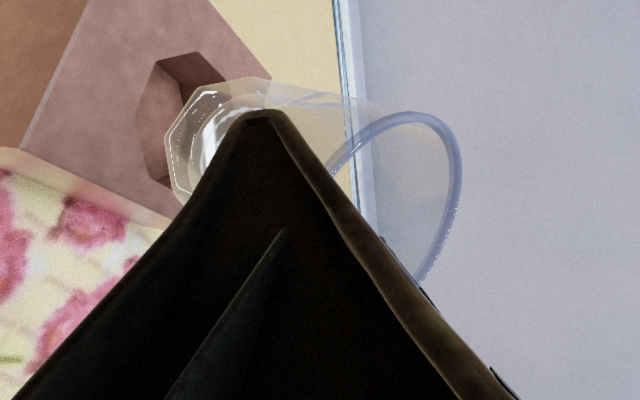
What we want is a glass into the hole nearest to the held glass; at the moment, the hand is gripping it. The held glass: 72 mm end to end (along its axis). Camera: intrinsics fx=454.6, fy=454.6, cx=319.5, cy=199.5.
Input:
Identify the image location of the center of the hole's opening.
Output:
[192, 125]
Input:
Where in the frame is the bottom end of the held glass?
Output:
[228, 145]
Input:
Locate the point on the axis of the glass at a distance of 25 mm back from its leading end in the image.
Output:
[271, 171]
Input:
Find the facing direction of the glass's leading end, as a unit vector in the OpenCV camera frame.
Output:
[-0.66, -0.40, 0.64]
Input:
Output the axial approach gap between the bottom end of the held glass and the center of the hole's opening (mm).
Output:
25 mm
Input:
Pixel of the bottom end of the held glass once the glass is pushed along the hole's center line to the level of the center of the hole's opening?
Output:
[174, 141]
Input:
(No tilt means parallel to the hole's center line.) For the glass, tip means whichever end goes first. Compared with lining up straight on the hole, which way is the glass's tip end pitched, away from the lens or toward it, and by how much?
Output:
Away from the lens, 18°
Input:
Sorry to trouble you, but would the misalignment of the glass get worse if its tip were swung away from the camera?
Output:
Yes
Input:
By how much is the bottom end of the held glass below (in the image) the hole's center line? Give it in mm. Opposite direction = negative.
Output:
+6
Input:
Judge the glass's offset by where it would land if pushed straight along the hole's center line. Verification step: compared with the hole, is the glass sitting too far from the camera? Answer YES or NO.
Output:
NO
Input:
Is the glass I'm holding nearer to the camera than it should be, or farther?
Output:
It's nearer than it should be.
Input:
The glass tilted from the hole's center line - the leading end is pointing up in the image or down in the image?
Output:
Up
